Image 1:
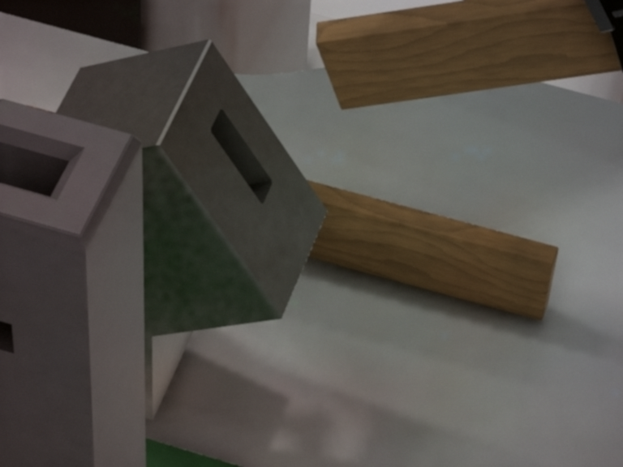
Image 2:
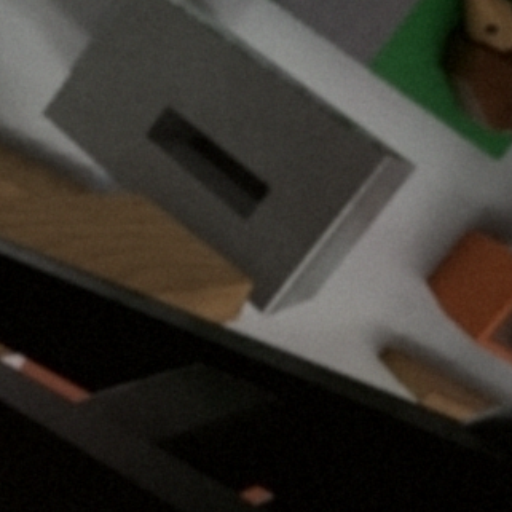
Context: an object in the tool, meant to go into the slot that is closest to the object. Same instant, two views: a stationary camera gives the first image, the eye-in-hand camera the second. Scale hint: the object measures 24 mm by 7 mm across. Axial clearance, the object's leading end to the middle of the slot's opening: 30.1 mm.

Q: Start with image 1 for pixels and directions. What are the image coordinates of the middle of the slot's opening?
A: [241, 156]
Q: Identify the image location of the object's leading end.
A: [328, 66]
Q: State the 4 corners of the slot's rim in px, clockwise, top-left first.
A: [221, 107], [273, 181], [262, 205], [209, 130]
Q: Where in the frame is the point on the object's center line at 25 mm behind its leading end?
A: [436, 51]
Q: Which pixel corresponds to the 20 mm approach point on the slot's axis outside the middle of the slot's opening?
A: [312, 143]
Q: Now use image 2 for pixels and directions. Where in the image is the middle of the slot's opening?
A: [205, 160]
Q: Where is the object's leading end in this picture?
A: [186, 254]
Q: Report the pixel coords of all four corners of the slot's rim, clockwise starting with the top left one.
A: [167, 103], [272, 188], [246, 222], [144, 135]
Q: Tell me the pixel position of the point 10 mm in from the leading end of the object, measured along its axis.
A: [141, 257]
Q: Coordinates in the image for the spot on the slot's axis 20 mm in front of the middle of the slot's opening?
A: [167, 154]
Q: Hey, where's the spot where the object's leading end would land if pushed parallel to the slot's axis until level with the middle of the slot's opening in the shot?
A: [243, 248]
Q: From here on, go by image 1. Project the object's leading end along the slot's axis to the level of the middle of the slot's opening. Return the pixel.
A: [221, 88]
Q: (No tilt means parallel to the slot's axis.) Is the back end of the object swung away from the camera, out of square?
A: Yes
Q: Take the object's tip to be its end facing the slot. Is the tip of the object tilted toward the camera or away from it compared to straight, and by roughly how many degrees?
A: Toward the camera, 20.7°
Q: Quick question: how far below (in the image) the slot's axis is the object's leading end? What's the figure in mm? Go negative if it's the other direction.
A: -16.5
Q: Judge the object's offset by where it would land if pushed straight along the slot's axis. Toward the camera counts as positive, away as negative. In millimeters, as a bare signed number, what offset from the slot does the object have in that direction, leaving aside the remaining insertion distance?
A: 2.7
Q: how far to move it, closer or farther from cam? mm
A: farther, 2.7 mm
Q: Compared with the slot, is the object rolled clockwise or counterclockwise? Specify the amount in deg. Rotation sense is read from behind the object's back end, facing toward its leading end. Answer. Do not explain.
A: 10.3 deg counterclockwise
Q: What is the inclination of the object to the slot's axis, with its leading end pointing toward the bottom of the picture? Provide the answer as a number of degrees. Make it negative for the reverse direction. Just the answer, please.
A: -2.9
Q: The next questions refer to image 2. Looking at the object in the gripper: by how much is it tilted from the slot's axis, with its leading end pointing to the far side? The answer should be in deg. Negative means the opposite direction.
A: -20.8
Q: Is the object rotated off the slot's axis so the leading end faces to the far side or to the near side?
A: Near side
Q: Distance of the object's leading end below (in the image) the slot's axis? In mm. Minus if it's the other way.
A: 15.4
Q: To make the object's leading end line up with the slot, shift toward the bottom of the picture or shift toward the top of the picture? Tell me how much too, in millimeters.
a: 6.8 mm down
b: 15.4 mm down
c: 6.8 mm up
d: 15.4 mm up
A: d
